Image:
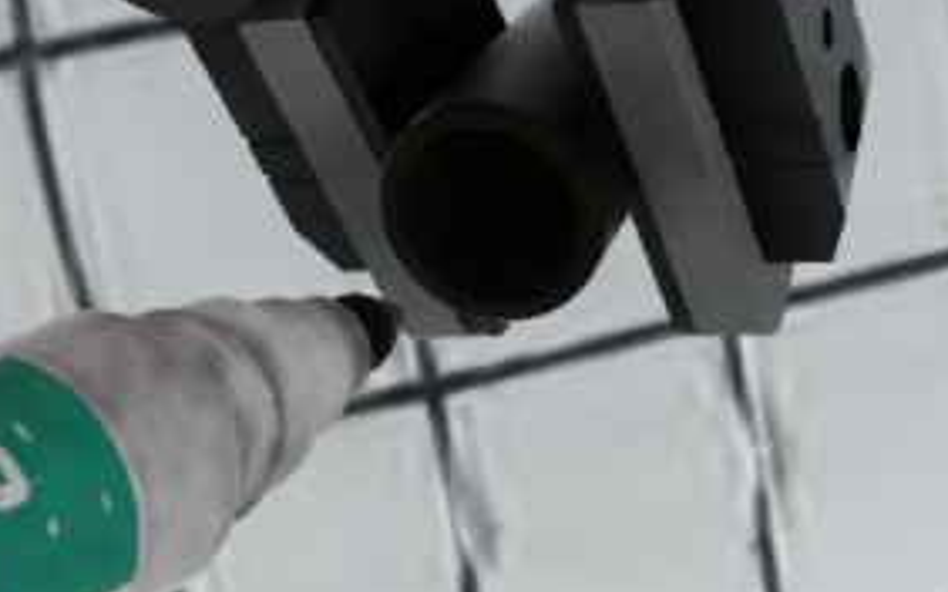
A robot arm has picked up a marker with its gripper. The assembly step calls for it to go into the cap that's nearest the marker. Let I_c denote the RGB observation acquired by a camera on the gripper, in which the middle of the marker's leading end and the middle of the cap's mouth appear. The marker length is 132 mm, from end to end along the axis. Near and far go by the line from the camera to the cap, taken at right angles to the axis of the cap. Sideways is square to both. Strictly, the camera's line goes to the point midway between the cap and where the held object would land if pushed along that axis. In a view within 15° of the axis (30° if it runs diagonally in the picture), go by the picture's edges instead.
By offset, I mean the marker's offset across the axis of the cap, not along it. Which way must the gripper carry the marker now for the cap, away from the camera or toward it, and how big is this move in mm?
Away from the camera, 2 mm.
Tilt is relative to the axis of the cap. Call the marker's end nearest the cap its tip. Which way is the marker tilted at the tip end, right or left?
Right
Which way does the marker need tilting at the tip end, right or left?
Left
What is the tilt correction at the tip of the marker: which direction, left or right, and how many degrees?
Left, 14°
